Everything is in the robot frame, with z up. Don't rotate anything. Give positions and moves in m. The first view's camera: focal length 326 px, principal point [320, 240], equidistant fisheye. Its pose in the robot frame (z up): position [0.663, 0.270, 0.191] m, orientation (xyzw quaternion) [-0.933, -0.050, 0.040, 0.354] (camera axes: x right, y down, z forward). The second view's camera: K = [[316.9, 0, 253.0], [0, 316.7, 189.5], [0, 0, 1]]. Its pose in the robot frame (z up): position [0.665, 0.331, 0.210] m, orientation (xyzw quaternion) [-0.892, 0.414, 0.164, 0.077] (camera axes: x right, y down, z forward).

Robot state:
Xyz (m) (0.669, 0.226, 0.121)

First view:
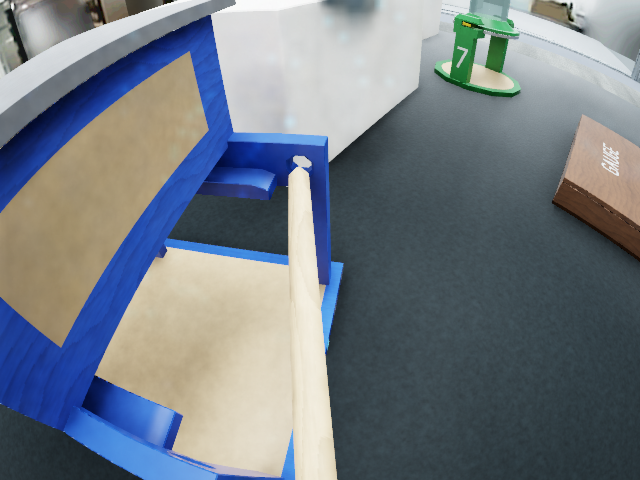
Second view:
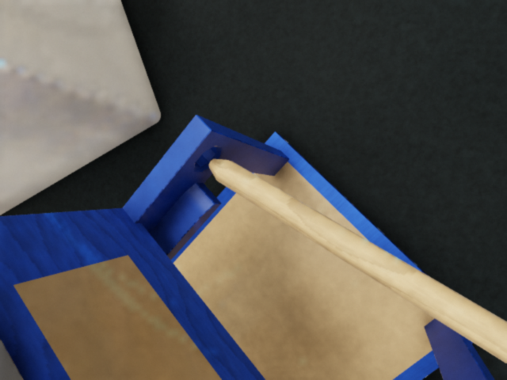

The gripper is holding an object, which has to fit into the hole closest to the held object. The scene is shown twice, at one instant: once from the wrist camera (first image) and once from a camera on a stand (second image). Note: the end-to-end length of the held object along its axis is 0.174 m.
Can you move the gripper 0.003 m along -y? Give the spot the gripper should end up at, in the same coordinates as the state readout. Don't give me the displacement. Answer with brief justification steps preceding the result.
Now at (0.669, 0.226, 0.121)
Move by (0.000, -0.003, 0.000)
x: 0.669 + 0.000 = 0.669
y: 0.226 - 0.003 = 0.223
z: 0.121 + 0.000 = 0.121
Answer: (0.669, 0.223, 0.121)
